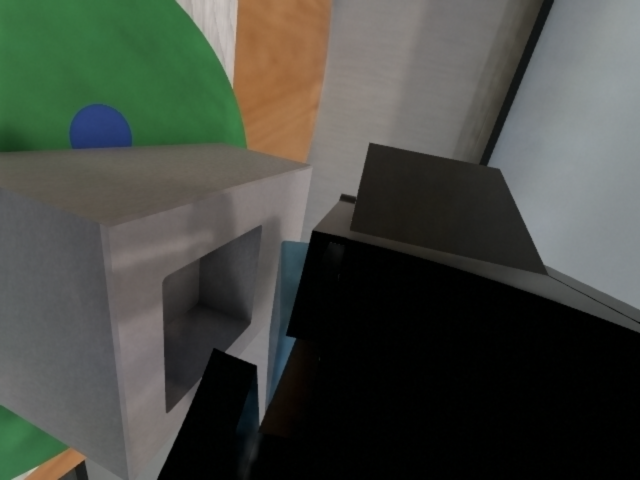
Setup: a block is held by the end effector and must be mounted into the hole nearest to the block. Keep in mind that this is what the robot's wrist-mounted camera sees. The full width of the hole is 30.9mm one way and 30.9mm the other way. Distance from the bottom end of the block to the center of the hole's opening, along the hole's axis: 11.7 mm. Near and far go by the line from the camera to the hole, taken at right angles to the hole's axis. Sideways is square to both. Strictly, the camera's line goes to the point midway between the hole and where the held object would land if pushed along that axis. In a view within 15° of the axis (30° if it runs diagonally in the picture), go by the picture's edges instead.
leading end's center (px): (273, 328)
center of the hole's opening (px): (220, 308)
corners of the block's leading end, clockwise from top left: (281, 238), (280, 325), (262, 439), (269, 330)
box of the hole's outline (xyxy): [161, 223, 262, 416]
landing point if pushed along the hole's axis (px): (227, 310)
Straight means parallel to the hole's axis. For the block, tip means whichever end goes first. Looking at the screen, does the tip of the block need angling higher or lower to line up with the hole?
Higher
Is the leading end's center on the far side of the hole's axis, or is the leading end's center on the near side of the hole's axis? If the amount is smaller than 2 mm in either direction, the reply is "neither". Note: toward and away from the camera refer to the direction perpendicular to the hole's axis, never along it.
far side
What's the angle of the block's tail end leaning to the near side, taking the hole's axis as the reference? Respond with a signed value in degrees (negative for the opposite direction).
-19.1
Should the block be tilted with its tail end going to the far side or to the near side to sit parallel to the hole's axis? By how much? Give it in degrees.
near side, 19.1°
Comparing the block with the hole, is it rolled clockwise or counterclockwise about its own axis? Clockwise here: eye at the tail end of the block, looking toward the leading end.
counterclockwise
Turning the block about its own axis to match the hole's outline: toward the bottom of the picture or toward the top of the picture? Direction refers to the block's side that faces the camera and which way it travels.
up
